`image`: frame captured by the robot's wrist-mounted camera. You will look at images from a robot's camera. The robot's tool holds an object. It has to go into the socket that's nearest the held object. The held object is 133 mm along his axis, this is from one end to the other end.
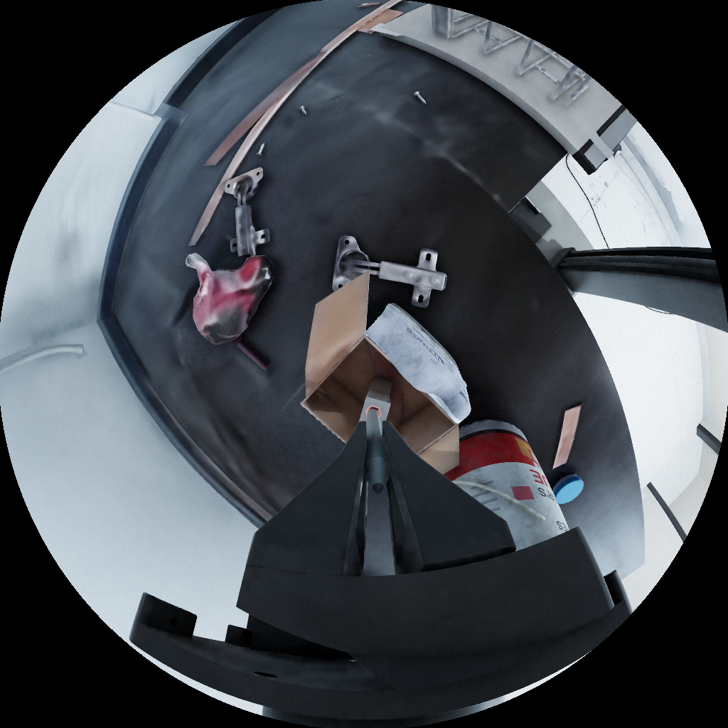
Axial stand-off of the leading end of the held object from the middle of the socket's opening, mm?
Can't tell exactly when looking along the axis: probably 0 to 20 mm. A look from the side would help.
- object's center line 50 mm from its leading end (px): [373, 427]
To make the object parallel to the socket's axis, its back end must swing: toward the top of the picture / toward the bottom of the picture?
down
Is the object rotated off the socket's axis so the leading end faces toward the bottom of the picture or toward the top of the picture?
down
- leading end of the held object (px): [372, 413]
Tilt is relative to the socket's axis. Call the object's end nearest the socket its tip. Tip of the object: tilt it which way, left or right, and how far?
2.6° to the right
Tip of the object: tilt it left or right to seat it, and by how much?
Right by 2.6°
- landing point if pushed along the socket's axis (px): [373, 410]
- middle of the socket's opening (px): [373, 413]
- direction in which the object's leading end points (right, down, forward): [0.02, 0.04, 1.00]
